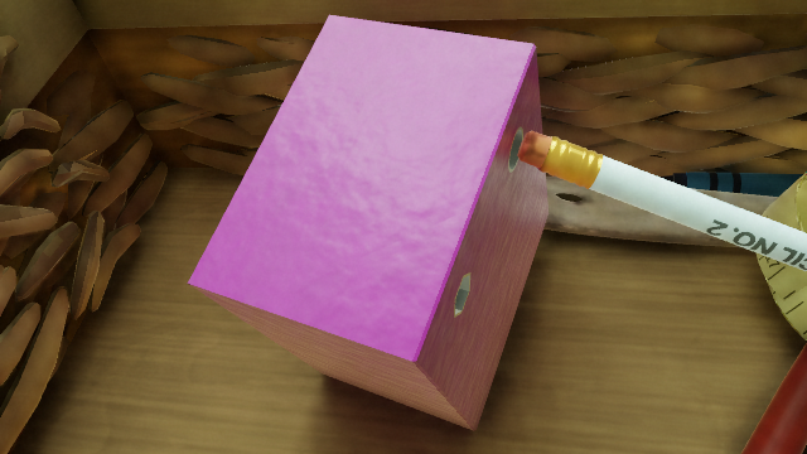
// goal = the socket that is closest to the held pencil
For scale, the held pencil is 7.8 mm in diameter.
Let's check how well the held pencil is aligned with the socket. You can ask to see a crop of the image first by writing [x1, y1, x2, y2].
[470, 70, 640, 240]
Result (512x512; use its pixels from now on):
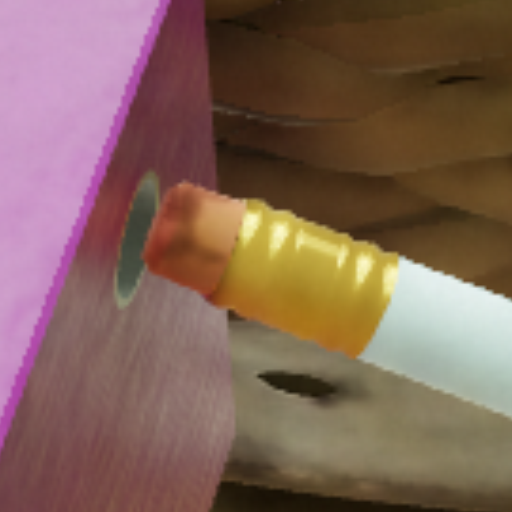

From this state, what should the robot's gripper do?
Tilt the held pencil's rear end 9.3° up in the image and 19.6° towards the camera, pivoting on its leading end. Move the held pencil 1 mm down in the image and 3 mm away from the camera. Then push it straight in.

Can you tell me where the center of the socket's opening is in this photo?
[137, 239]

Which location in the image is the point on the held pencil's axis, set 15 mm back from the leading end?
[359, 301]

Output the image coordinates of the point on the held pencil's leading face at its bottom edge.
[138, 268]

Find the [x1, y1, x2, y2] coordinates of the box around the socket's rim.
[117, 178, 155, 299]

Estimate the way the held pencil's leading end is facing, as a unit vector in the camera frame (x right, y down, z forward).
[-0.93, -0.36, 0.00]

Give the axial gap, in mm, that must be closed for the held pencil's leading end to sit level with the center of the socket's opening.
2 mm

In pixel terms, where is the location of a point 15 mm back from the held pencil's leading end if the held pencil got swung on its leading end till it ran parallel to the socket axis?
[375, 267]

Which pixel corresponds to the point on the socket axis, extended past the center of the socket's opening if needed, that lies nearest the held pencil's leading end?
[160, 244]

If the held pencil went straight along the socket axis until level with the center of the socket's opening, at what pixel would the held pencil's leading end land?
[132, 218]
